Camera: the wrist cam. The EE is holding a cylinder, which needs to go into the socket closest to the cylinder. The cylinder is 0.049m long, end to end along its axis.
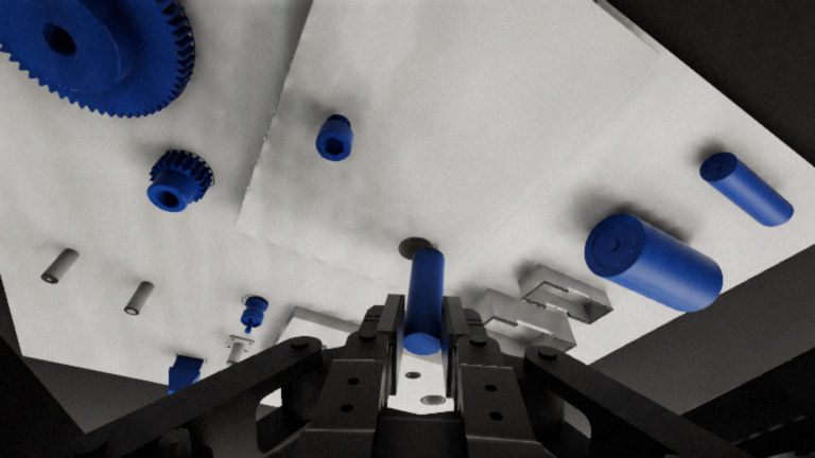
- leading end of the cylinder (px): (428, 258)
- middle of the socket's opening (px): (415, 249)
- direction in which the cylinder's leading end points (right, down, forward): [0.10, -0.64, 0.76]
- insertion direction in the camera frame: [0.00, -0.69, 0.72]
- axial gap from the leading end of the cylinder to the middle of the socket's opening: 3 mm
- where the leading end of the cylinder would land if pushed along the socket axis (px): (428, 254)

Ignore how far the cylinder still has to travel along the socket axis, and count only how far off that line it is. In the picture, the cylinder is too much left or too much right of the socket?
Too much right

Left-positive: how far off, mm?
-6 mm

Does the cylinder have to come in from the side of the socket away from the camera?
Yes

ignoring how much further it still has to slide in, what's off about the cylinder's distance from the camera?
it's too far

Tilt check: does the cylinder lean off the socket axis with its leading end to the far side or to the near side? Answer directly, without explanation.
far side

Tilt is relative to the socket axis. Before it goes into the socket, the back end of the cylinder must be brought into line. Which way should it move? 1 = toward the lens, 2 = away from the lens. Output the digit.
2

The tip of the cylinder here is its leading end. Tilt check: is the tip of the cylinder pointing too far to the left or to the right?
right

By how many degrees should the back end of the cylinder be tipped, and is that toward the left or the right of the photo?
5°, toward the right.
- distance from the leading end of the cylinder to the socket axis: 8 mm
